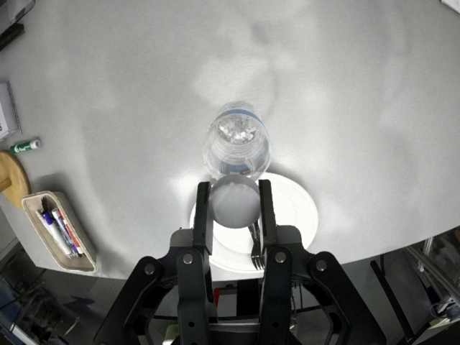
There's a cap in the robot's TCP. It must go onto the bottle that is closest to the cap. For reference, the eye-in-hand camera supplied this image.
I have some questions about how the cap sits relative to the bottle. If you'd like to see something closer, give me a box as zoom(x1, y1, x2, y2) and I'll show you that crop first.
zoom(190, 130, 300, 240)
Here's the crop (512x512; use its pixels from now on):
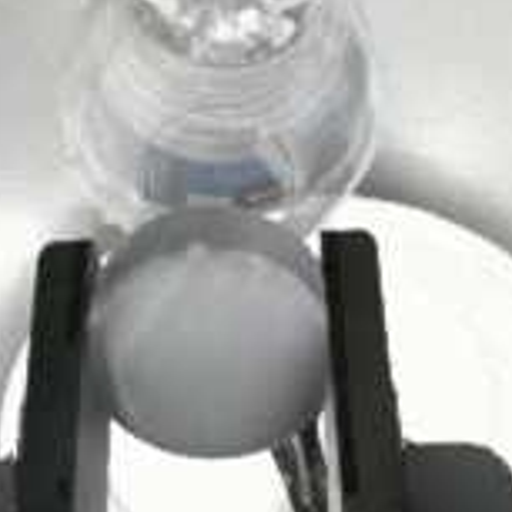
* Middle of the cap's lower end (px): [213, 309]
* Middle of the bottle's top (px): [216, 211]
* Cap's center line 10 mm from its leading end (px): [210, 354]
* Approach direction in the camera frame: [0.04, -0.41, 0.91]
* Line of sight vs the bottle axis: 25 deg
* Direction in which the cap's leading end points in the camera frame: [0.05, -0.42, 0.91]
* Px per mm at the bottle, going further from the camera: 6.3
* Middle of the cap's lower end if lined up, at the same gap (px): [213, 298]
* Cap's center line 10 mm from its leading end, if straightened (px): [211, 353]
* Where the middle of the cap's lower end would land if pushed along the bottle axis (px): [216, 221]
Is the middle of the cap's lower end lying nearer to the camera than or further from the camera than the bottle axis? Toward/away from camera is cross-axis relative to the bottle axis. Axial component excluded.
Further
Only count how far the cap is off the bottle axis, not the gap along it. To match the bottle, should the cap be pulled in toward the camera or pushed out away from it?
Pulled in
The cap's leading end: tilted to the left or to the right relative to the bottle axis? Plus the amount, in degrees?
Right, 1 deg
